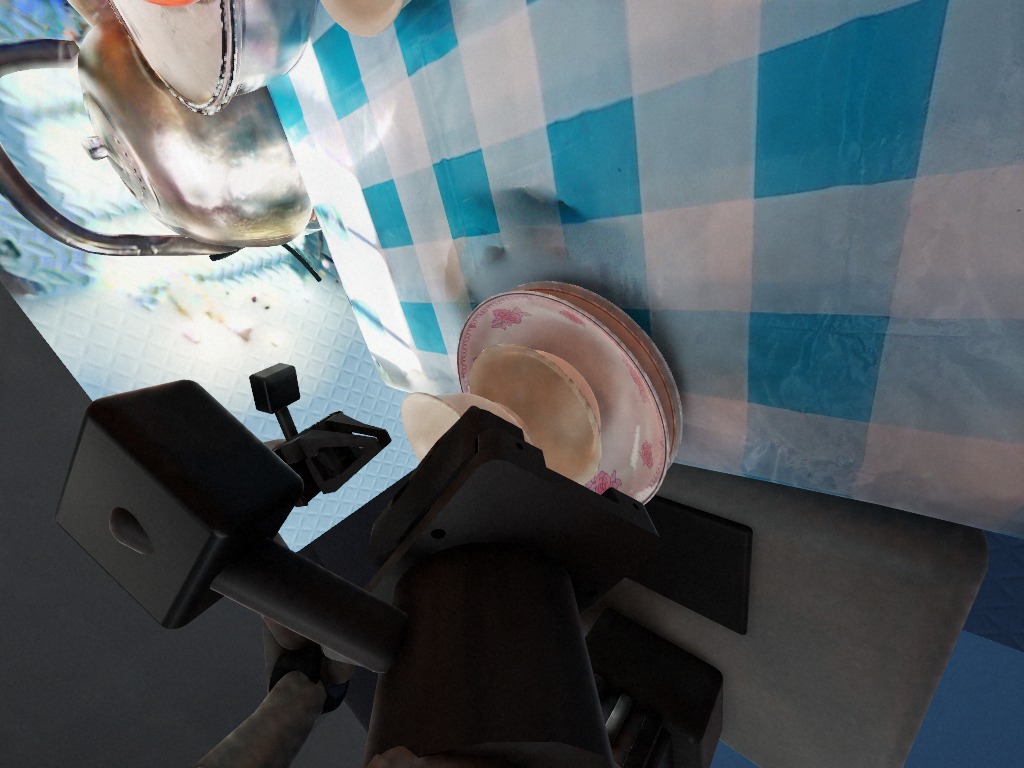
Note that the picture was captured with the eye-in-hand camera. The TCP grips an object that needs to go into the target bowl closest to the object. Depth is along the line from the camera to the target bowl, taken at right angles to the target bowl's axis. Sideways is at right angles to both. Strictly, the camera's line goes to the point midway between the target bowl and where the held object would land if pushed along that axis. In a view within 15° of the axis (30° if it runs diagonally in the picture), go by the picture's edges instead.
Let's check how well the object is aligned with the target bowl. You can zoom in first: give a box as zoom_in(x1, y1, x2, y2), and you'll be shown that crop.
zoom_in(420, 250, 680, 510)
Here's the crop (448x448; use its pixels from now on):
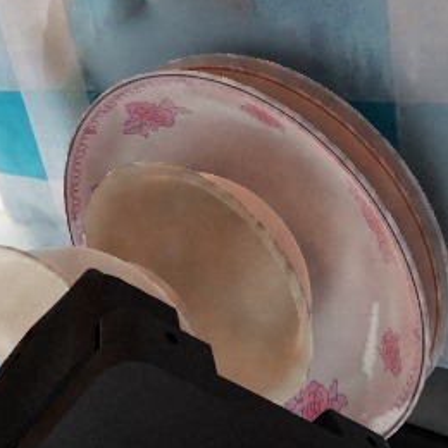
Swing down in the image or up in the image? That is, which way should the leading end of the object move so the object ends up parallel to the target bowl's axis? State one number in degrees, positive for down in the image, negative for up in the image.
1
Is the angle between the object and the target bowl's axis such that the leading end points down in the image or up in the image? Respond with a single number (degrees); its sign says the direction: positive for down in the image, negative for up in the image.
-1
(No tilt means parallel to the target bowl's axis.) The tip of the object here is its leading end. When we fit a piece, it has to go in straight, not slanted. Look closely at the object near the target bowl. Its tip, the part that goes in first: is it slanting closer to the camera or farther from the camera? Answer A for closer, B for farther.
A
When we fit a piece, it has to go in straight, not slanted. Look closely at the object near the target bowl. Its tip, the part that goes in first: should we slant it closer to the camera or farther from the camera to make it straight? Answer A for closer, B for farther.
B
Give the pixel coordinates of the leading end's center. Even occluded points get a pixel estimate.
(152, 314)
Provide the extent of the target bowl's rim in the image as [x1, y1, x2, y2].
[91, 170, 302, 402]
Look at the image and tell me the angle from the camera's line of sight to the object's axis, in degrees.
62
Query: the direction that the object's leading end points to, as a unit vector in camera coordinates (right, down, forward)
[0.67, -0.51, 0.54]
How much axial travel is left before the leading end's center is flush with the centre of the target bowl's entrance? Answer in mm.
19 mm
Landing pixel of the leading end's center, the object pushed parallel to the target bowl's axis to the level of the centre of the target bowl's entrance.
(183, 289)
